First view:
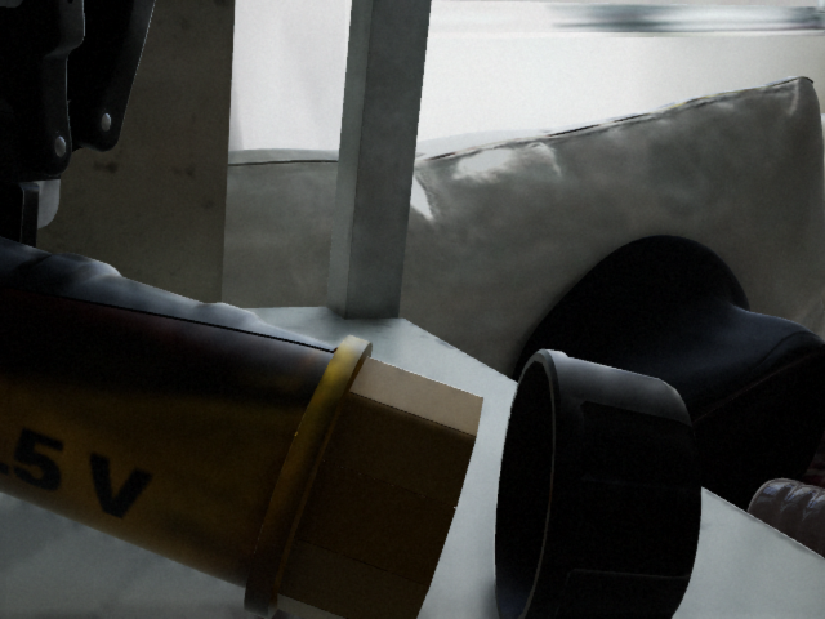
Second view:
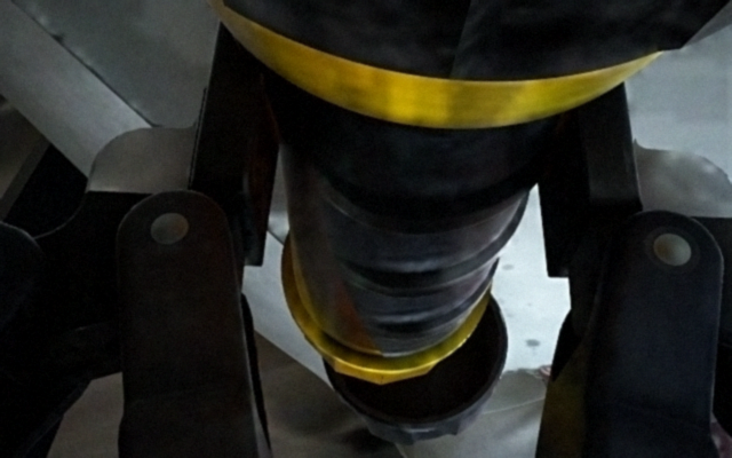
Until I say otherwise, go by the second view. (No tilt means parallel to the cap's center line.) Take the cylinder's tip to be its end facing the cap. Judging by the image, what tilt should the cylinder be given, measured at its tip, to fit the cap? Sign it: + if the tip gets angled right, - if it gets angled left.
4.9°
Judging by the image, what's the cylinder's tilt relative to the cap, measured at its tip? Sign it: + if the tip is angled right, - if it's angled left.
-4.9°
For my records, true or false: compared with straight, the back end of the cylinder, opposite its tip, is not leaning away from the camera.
True
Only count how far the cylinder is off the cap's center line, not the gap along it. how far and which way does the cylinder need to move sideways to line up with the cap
7.8 mm right
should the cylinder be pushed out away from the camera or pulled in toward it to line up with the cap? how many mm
pulled in toward the camera, 4.9 mm
